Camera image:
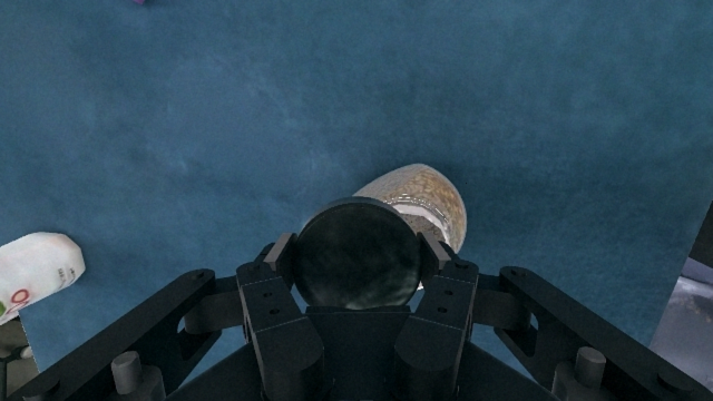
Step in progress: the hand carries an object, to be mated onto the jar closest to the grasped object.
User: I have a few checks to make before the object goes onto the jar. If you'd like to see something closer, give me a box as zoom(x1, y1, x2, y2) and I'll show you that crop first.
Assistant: zoom(240, 120, 500, 380)
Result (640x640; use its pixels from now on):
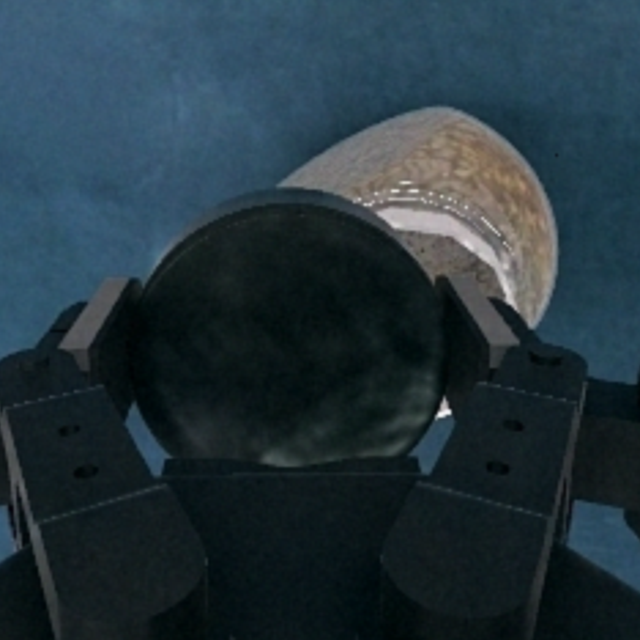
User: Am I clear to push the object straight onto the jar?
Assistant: No. Swing the object's back end 6° left and 4° farther from the camera, pivoting on its leading end. Shift the object 26.9 mm right and 13.7 mm farther from the camera. Then slide it straight on.
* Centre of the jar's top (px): [405, 328]
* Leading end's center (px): [288, 332]
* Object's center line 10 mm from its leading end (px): [288, 352]
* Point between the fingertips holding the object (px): [288, 322]
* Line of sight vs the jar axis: 28°
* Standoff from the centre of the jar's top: 30.0 mm
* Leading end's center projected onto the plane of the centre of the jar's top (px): [299, 275]
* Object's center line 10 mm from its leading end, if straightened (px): [283, 355]
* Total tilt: 7°
